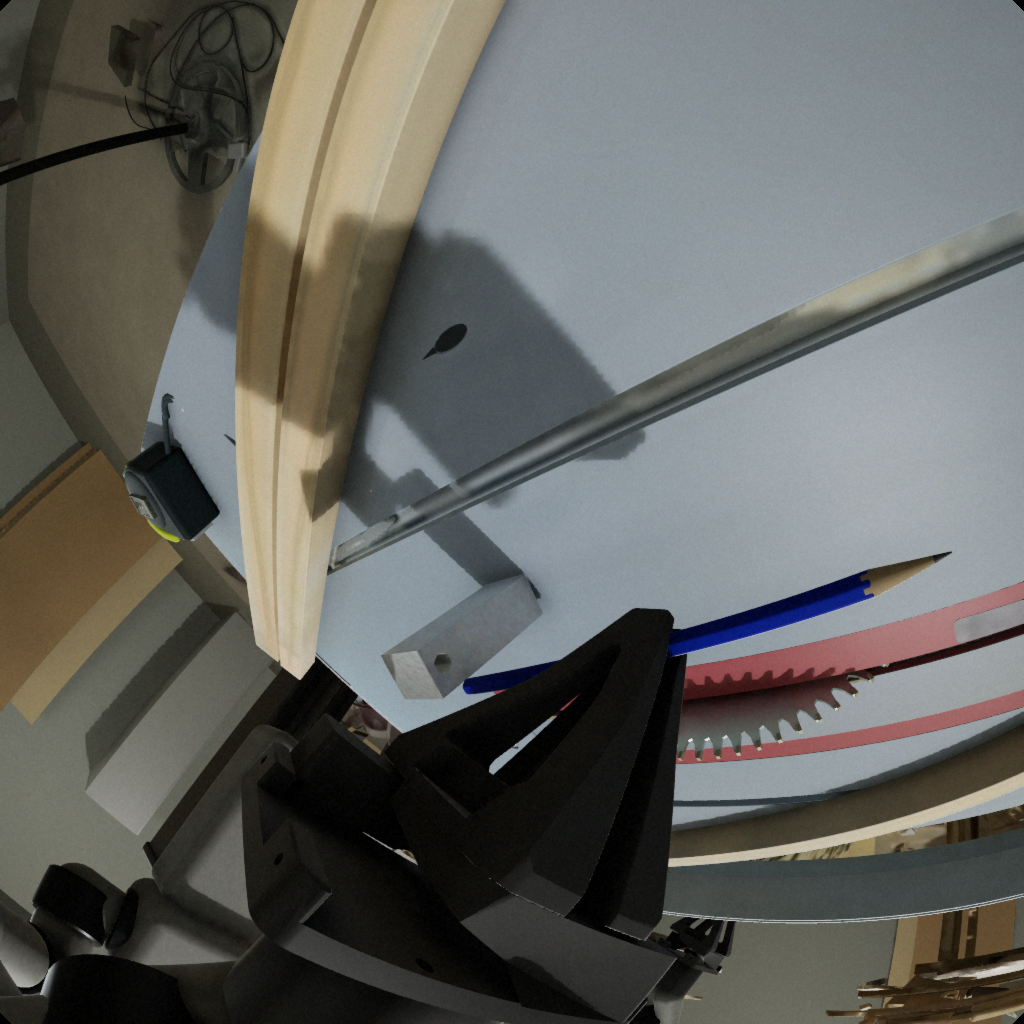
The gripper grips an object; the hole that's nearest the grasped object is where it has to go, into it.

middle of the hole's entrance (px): (443, 663)
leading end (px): (467, 687)
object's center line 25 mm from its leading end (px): (514, 679)
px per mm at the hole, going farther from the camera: 2.1
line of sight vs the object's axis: 38.8°
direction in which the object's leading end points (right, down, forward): [-0.68, 0.36, 0.64]
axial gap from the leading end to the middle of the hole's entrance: 7.4 mm
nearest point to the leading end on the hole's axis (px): (455, 661)
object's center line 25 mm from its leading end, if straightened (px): (516, 683)
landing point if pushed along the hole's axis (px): (454, 687)
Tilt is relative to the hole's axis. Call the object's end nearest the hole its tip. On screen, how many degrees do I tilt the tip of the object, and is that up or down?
3.8°, up
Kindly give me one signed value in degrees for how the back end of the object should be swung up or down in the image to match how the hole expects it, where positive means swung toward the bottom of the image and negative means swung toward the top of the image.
+3.8°
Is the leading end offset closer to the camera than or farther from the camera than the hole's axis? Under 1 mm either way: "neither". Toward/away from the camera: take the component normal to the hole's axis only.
farther
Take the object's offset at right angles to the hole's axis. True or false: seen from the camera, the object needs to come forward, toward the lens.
True
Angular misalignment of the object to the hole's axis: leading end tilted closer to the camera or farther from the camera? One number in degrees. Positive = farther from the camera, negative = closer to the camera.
1.1
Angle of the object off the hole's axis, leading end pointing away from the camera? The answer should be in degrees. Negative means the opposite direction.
1.1
